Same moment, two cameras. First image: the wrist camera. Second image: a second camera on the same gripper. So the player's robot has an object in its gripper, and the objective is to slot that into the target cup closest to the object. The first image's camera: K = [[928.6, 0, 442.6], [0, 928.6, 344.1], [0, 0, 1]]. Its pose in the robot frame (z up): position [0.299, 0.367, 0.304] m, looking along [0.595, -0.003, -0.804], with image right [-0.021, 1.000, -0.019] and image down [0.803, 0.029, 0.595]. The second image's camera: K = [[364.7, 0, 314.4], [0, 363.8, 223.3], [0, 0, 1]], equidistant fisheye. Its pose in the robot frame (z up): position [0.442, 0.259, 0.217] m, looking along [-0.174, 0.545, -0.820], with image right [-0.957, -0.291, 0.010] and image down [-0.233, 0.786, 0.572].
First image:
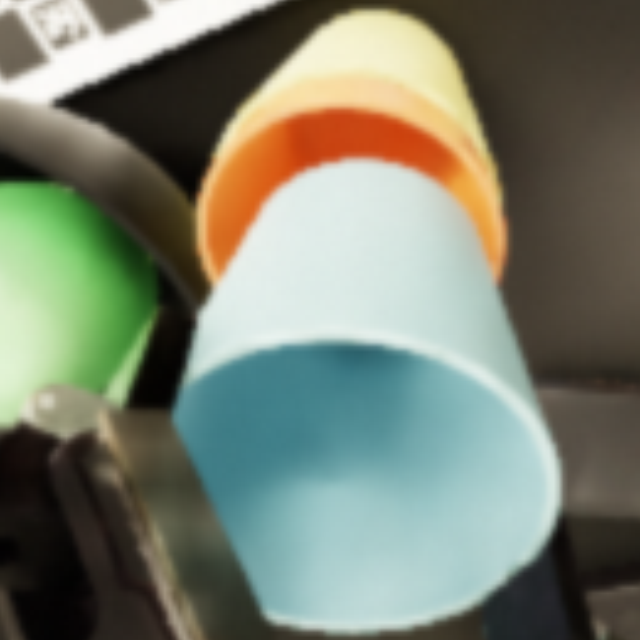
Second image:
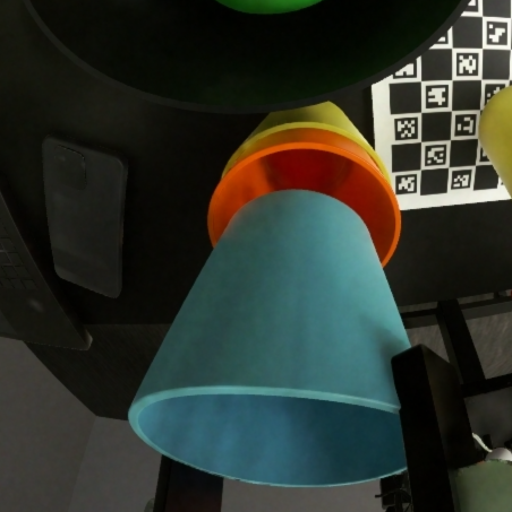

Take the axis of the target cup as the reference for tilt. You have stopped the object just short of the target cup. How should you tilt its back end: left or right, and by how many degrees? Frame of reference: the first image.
Left, 2°
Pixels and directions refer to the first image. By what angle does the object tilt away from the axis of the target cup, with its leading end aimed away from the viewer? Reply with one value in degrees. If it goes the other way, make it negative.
-1
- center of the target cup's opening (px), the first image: (351, 246)
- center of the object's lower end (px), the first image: (367, 262)
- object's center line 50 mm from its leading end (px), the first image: (355, 393)
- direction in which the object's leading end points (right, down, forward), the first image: [-0.02, -0.61, 0.79]
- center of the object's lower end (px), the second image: (297, 250)
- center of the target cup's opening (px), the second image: (303, 234)
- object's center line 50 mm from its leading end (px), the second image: (289, 359)
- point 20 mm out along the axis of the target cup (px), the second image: (303, 267)
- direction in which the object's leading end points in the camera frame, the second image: [0.02, -0.60, 0.80]
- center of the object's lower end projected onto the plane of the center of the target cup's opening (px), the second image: (297, 241)
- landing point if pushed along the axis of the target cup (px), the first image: (368, 251)
